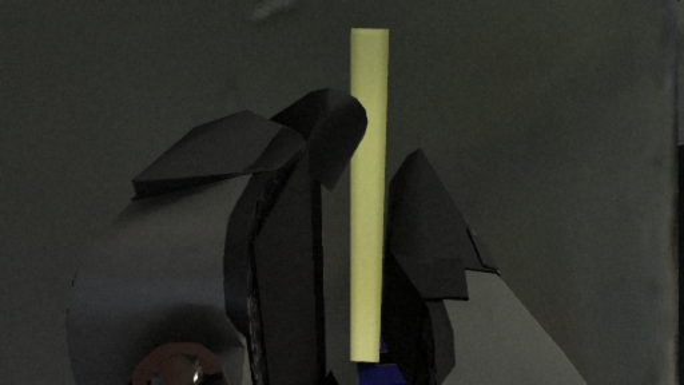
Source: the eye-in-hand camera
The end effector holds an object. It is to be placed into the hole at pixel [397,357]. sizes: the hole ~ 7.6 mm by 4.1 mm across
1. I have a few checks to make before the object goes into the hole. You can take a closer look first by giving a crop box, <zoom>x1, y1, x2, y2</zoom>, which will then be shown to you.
<zoom>240, 145, 480, 385</zoom>
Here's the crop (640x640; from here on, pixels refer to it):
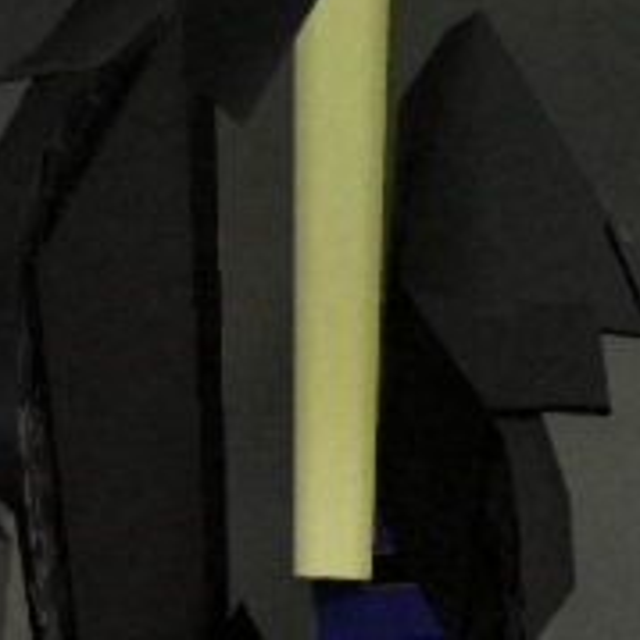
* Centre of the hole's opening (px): [420, 566]
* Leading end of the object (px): [333, 567]
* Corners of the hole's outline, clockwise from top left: [366, 554], [470, 547], [476, 579], [370, 586]
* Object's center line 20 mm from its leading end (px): [336, 355]
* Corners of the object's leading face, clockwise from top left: [296, 556], [371, 559], [371, 578], [295, 575]
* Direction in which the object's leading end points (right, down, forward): [0.01, 0.82, 0.57]
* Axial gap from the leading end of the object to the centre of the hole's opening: 1 mm
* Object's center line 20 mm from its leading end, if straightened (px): [321, 318]
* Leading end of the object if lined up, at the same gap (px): [420, 553]
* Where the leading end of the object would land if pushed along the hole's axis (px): [334, 581]
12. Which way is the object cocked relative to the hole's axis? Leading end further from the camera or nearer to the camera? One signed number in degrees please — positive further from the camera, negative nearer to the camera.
13
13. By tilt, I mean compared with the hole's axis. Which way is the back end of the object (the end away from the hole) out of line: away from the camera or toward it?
Toward it
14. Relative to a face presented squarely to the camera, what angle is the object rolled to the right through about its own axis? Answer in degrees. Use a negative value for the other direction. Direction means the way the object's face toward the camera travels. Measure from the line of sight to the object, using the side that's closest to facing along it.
-1
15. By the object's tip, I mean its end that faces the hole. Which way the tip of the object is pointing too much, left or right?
It points too much to the left.
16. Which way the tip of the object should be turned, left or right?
It should be turned to the right.
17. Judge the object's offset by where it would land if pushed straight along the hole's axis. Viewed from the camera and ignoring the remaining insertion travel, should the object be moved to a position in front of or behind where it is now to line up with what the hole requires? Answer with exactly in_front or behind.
behind
